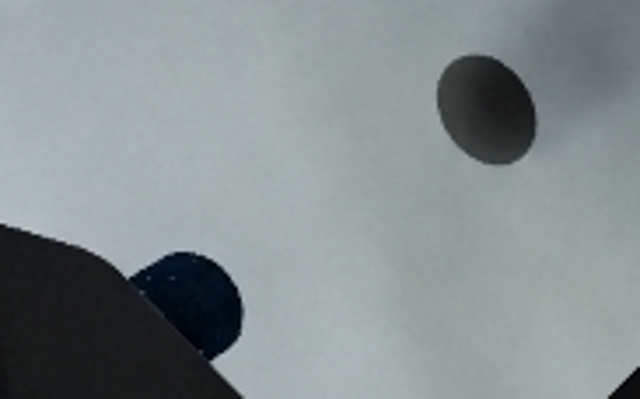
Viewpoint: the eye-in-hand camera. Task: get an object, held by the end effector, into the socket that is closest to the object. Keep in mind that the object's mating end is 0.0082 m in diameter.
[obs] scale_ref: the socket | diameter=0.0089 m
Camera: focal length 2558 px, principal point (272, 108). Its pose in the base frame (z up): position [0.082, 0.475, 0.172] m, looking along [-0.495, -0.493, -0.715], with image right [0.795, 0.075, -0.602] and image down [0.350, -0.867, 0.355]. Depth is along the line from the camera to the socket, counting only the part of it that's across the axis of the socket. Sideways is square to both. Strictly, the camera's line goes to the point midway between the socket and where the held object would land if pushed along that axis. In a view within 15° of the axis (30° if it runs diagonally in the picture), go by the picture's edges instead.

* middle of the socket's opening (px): (485, 110)
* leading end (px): (193, 304)
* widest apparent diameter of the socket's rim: 116 px
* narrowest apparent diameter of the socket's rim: 88 px
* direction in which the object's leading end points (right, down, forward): [0.44, -0.23, 0.87]
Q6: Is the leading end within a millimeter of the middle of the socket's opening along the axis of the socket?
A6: no
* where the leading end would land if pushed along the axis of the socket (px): (408, 163)
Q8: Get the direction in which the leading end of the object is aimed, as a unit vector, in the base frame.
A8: [-0.16, -0.19, -0.97]
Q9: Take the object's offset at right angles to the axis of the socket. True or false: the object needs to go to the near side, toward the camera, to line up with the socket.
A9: True
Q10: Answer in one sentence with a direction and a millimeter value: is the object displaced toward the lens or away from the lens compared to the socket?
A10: It is displaced 9.8 mm away from the lens.
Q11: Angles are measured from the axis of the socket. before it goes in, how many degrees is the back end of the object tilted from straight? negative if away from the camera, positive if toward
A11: +14°
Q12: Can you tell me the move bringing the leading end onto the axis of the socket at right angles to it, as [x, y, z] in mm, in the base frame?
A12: [6.3, 7.5, 0.0]
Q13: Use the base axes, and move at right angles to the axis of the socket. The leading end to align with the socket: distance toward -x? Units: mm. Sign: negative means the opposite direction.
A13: -6.3
